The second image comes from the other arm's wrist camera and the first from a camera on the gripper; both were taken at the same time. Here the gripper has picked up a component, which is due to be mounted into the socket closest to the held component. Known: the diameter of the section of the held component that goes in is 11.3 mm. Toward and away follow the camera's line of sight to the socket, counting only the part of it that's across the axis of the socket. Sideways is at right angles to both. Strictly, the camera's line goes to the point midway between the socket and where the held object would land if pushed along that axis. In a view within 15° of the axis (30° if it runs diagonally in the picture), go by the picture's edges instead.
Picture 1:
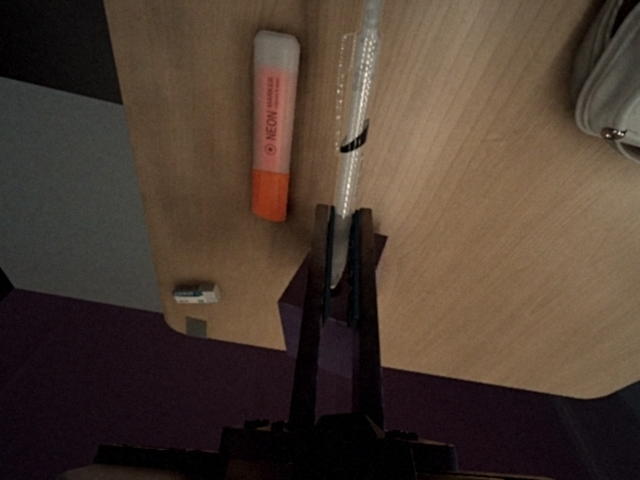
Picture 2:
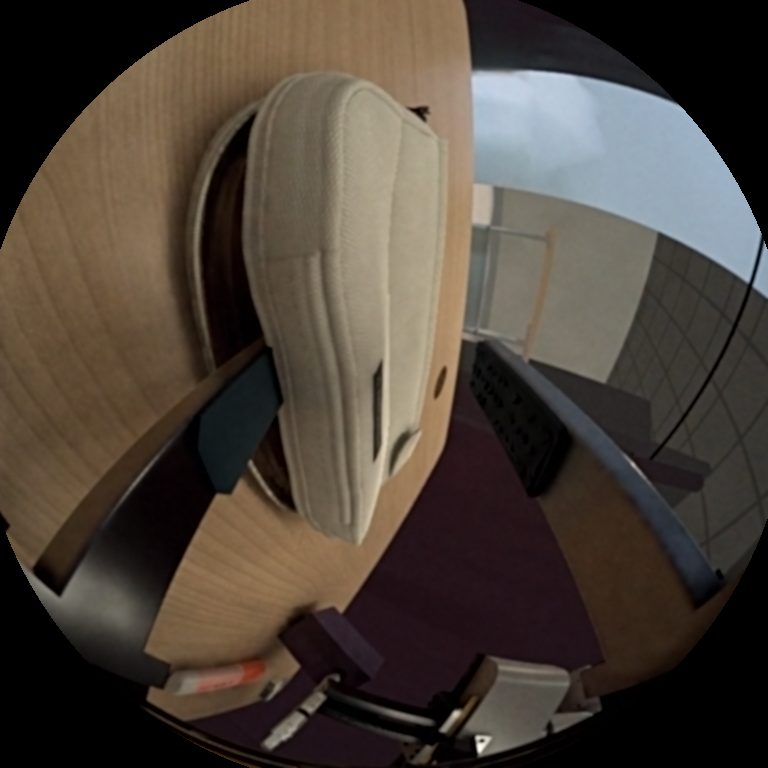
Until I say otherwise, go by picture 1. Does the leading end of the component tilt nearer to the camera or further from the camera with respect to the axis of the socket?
Further
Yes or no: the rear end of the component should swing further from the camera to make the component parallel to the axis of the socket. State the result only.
Yes
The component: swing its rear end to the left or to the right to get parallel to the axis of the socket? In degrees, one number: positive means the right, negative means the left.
-5
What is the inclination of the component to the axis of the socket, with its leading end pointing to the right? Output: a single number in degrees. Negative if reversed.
-5
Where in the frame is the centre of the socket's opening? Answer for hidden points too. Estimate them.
(332, 288)
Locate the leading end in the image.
(332, 286)
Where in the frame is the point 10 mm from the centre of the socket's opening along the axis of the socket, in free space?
(332, 277)
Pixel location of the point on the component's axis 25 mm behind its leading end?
(335, 259)
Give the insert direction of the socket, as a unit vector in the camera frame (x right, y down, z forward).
[0.02, 0.76, 0.65]
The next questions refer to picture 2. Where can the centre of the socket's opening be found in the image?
(338, 674)
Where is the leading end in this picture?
(337, 674)
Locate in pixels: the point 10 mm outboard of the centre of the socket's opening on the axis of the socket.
(335, 677)
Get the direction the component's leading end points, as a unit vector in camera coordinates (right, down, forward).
[0.08, 0.64, 0.77]
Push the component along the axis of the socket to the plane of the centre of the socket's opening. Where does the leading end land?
(338, 673)
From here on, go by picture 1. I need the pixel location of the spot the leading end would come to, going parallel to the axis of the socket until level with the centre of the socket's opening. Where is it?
(332, 288)
